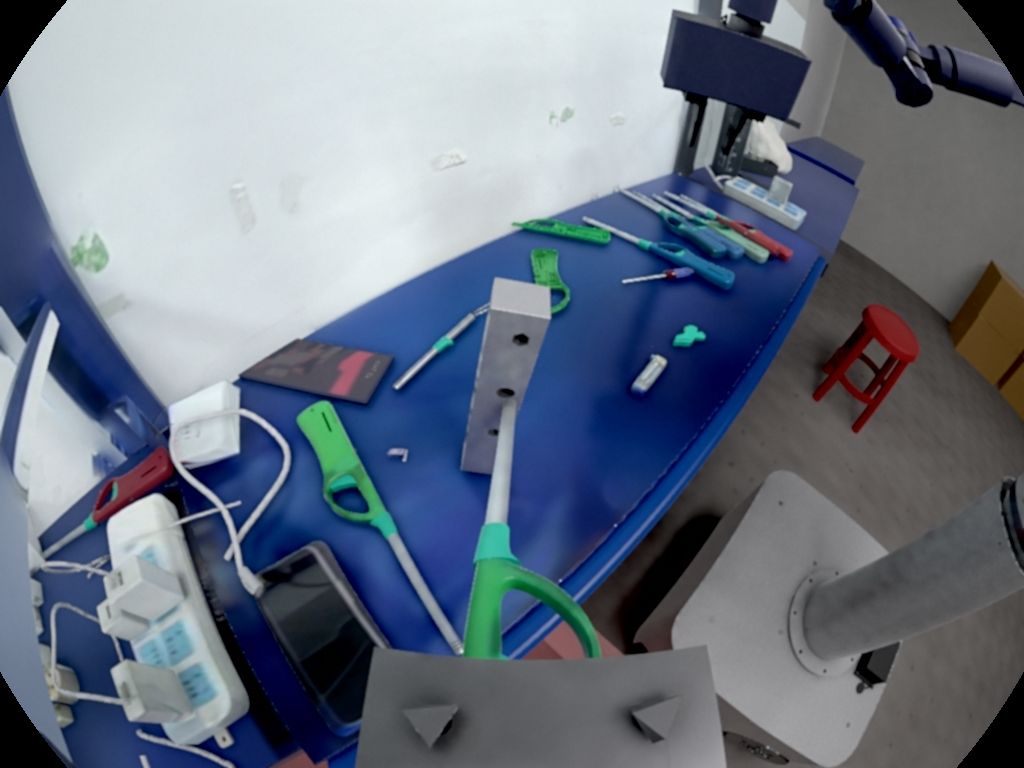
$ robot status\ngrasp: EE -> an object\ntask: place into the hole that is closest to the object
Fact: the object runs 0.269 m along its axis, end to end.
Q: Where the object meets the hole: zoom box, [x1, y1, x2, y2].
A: [450, 370, 550, 470]
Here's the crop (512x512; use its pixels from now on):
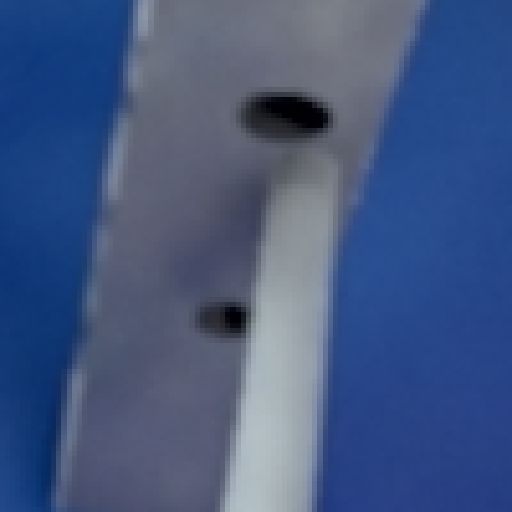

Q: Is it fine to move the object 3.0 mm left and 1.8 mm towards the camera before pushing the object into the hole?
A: No. Tilt the object's back end 24° away from the camera, pivoting on its leading end. Then make that move, and slide it straight in.
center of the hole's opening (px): (285, 117)
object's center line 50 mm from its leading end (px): (294, 404)
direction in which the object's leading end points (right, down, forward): [0.02, -0.45, 0.89]
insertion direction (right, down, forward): [0.05, -0.77, 0.64]
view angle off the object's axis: 29°
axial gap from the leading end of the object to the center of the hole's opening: 6.1 mm
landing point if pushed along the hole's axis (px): (309, 128)
